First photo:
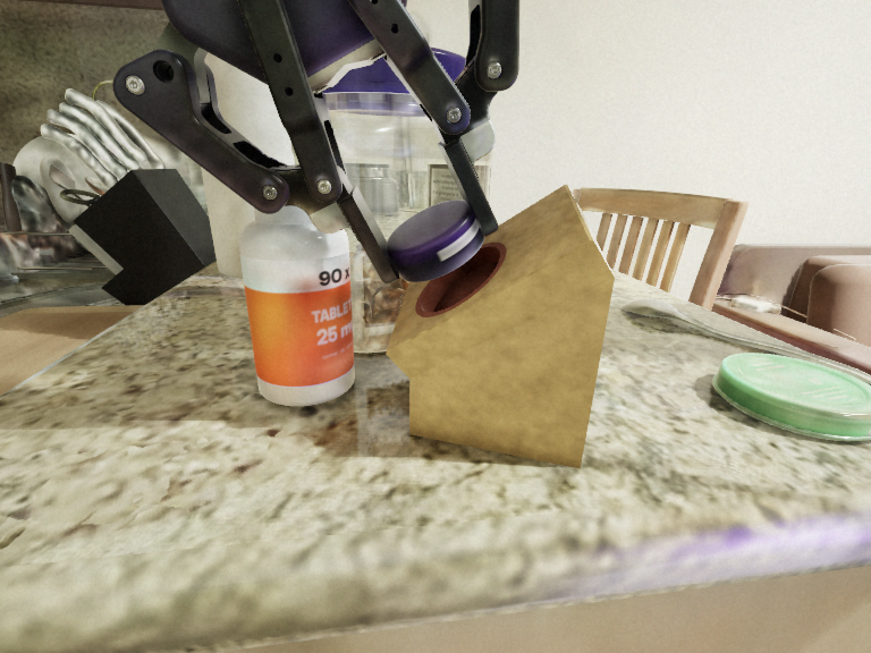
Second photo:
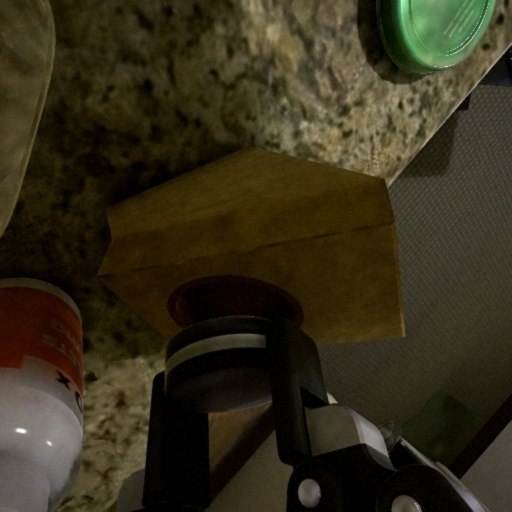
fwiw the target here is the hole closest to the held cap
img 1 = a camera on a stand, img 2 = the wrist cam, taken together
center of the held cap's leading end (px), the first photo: (441, 253)
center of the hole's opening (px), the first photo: (458, 278)
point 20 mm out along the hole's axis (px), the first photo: (431, 243)
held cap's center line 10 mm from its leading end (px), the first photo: (431, 234)
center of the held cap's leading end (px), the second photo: (228, 346)
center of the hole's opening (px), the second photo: (235, 315)
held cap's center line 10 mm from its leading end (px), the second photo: (231, 376)
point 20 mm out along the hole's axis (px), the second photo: (229, 370)
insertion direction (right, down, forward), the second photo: [0.06, -0.77, 0.63]
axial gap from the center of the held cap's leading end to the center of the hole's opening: 12.9 mm
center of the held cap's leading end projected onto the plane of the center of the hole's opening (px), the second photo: (232, 312)
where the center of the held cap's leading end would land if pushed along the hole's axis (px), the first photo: (458, 276)
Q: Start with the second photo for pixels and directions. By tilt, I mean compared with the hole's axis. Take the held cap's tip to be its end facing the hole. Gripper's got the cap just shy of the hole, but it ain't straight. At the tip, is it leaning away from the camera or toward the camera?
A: Away
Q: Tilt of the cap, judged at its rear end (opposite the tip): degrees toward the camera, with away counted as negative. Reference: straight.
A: 2°
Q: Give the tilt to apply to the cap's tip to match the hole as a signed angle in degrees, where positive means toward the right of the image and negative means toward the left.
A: +12°
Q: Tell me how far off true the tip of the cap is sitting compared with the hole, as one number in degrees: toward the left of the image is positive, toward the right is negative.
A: 12°
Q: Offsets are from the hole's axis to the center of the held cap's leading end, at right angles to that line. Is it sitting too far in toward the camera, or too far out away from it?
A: Too far in toward the camera
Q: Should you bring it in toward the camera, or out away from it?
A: Out away from it
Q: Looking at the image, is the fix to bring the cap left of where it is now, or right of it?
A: The fix is to bring it right.
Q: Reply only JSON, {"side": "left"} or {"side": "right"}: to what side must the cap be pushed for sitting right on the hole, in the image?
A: {"side": "right"}
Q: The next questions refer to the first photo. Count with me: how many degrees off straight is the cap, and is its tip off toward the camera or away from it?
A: 7 degrees, away from the camera.
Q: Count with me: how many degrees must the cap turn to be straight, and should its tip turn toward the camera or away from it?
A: 7 degrees, toward the camera.
